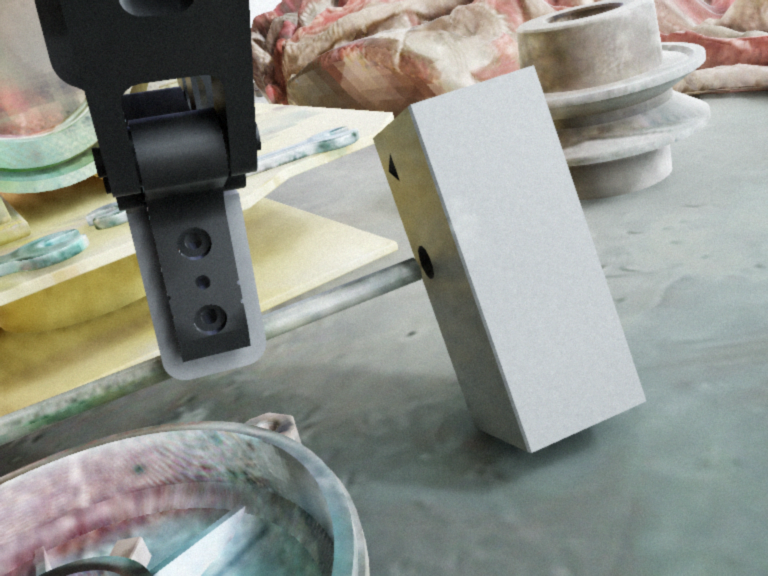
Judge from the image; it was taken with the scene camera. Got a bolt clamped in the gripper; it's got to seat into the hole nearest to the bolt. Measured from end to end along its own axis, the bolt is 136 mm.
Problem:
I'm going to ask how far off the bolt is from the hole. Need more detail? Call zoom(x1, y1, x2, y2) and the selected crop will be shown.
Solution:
zoom(300, 170, 460, 330)
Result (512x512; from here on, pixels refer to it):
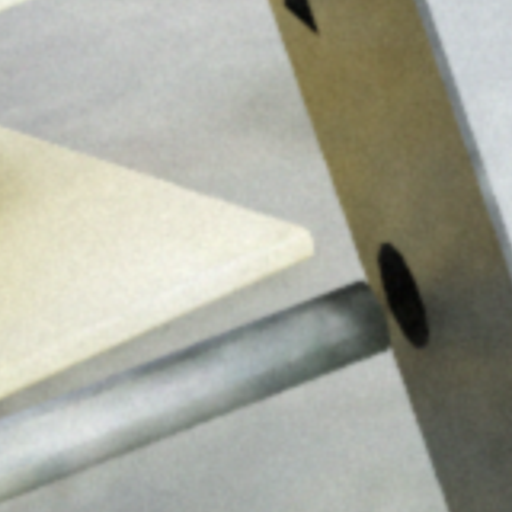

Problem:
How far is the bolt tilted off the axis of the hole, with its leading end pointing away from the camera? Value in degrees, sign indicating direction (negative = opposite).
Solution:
-1

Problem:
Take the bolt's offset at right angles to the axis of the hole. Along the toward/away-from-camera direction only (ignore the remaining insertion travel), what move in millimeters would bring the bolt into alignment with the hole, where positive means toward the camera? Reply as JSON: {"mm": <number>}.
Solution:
{"mm": 3}

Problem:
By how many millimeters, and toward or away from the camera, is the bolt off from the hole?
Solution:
3 mm away from the camera.

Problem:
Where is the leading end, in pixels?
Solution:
x=374, y=315

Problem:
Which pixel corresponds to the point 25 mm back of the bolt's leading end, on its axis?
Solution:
x=63, y=436

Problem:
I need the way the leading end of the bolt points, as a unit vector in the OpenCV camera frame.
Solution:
[0.91, -0.36, 0.21]

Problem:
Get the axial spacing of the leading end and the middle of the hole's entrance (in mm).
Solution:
2 mm

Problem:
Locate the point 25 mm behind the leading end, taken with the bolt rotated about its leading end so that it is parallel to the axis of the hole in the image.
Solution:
x=62, y=431

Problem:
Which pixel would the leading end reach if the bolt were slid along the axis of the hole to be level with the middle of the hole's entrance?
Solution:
x=395, y=307

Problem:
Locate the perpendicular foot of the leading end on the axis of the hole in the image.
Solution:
x=381, y=304
